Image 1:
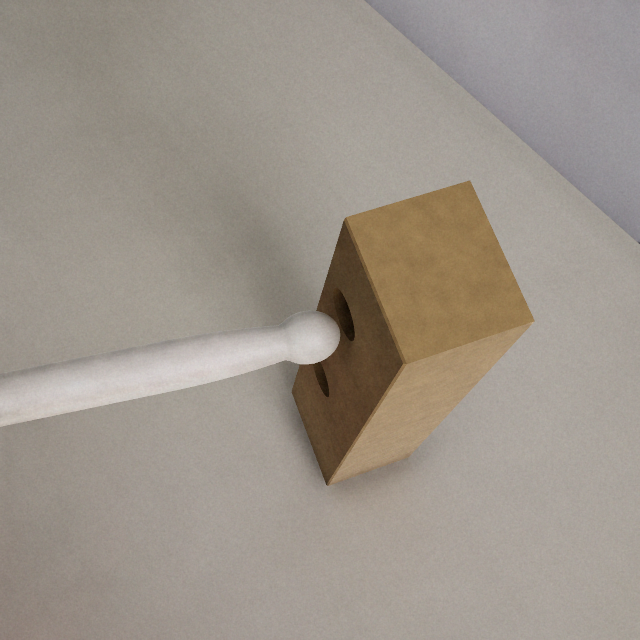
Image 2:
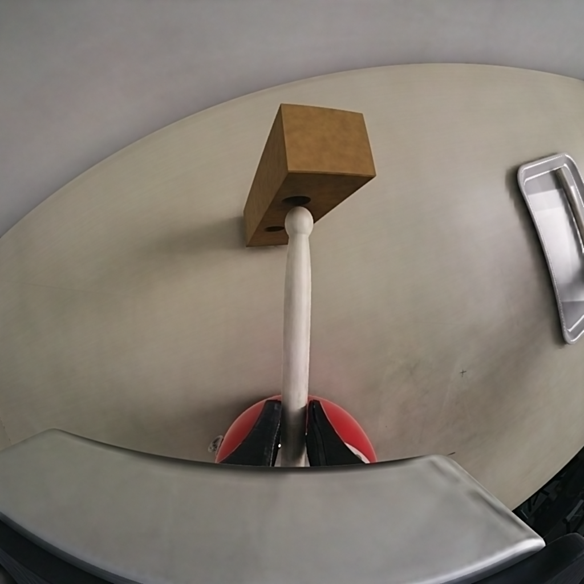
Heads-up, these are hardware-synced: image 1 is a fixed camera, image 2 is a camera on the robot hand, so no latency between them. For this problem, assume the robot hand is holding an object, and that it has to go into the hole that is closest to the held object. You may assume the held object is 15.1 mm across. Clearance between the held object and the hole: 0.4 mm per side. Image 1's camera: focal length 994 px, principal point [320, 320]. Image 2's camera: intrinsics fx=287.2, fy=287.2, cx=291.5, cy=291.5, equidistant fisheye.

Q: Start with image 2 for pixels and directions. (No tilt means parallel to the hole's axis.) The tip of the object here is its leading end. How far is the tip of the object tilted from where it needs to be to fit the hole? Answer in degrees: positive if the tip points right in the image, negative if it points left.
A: +7.2°
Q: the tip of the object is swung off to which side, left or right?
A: right
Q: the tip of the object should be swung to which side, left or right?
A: left
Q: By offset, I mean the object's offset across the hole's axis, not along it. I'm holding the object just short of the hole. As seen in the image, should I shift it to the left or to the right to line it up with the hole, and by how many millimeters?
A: To the left, 1.5 mm
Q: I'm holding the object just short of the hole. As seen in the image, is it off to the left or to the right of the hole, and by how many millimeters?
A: To the right, 1.5 mm
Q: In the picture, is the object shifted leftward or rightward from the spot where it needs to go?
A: It's shifted rightward.
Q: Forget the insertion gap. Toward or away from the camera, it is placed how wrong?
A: Too far away from the camera
